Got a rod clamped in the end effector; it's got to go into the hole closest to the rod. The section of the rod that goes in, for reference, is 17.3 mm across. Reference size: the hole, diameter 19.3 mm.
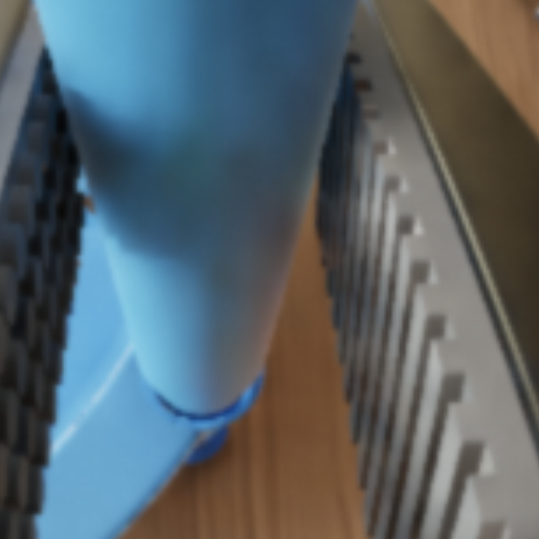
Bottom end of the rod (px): (201, 368)
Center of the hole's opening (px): (201, 367)
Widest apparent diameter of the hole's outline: 108 px
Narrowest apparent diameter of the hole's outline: 106 px
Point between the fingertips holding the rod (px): (200, 129)
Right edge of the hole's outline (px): (255, 366)
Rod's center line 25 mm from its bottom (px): (201, 333)
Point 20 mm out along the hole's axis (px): (204, 356)
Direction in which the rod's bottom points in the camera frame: [0.09, 0.38, 0.92]

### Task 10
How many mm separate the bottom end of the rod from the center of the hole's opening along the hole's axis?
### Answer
Hard to tell from nearly end-on: about 0 to 15 mm. A side view would settle it.
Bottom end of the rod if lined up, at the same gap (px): (202, 365)

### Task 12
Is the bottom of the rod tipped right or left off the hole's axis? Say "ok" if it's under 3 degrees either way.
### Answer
ok

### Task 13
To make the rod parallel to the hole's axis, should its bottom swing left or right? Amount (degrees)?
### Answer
1 degree left

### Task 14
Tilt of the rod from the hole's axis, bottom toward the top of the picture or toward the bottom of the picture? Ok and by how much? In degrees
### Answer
7 degrees down

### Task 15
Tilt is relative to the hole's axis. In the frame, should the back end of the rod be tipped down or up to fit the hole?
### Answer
down
